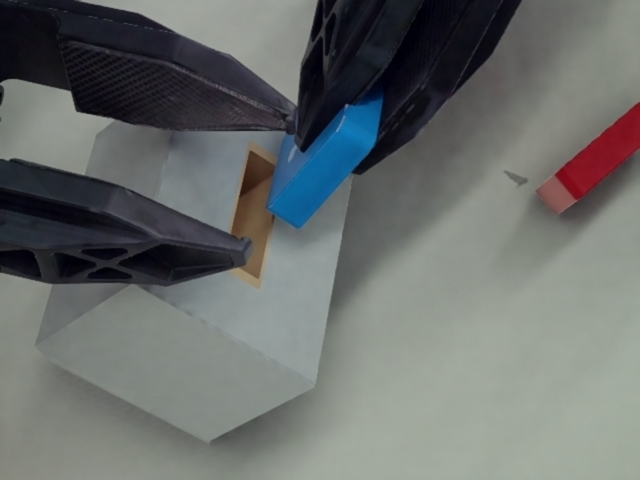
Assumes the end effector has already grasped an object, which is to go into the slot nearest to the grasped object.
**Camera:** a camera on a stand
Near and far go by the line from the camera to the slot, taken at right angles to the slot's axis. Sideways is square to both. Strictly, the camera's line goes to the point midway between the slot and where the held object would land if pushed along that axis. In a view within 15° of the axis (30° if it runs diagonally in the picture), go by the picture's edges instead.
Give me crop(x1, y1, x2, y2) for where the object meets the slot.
crop(150, 40, 450, 340)
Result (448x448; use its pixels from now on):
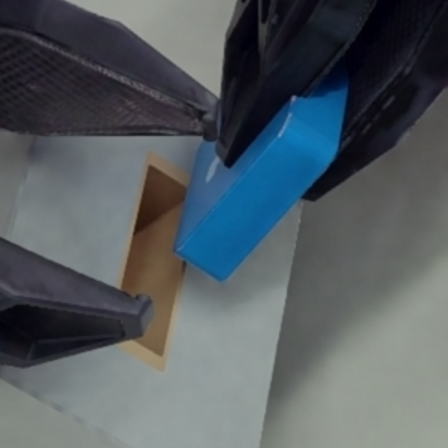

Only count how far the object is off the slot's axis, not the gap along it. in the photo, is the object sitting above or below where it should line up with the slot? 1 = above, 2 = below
1

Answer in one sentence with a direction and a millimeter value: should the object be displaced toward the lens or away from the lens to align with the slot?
It should be displaced 11.5 mm toward the lens.

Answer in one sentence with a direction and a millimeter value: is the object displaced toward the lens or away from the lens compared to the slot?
It is displaced 11.5 mm away from the lens.

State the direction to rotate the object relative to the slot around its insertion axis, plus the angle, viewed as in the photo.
counterclockwise, 8.8°

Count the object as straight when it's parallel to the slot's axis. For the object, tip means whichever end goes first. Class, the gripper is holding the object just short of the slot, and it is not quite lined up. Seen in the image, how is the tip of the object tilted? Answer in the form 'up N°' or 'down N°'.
down 13.3°

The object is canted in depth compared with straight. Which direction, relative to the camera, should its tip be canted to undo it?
Away from the camera

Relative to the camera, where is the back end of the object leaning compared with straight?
Away from the camera
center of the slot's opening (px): [155, 258]
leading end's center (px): [207, 215]
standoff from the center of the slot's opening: 3.9 mm
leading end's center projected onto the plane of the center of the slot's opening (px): [192, 224]
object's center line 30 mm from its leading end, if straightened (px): [329, 136]
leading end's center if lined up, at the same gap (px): [170, 249]
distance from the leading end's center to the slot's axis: 11.6 mm
